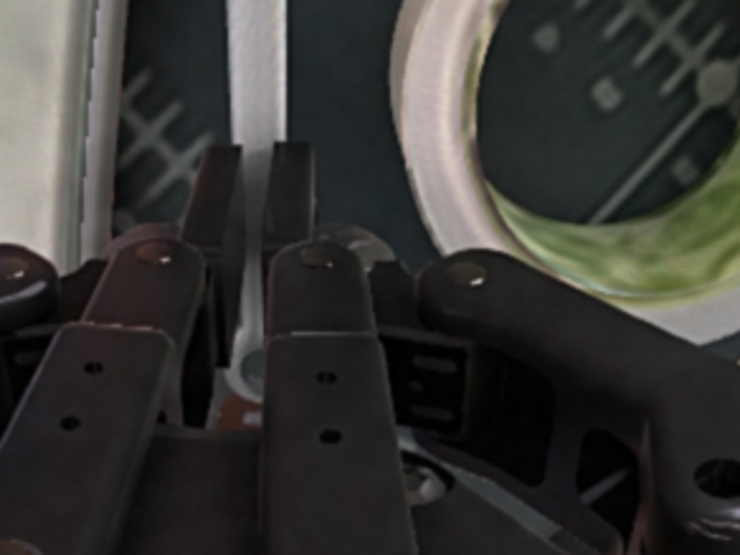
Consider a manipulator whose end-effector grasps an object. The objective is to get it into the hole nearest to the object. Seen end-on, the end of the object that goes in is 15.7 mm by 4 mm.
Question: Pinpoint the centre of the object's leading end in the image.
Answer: x=266, y=397
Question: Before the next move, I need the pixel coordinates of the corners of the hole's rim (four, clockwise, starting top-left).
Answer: x=249, y=412, x=328, y=413, x=328, y=424, x=247, y=423
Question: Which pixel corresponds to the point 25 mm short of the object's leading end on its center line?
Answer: x=262, y=291
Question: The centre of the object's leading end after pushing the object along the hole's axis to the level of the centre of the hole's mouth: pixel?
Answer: x=268, y=443
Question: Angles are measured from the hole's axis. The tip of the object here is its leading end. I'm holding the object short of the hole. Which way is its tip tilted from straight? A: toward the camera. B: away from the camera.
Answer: B
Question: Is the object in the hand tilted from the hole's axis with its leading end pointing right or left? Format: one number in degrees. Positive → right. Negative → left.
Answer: -0.1
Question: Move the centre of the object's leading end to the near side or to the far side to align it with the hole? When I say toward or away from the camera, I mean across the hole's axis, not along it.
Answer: far side
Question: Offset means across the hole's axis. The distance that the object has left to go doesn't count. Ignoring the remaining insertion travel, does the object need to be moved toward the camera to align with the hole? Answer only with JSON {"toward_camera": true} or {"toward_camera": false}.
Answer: {"toward_camera": false}
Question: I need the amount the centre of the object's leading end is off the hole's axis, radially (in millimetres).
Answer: 11.4 mm
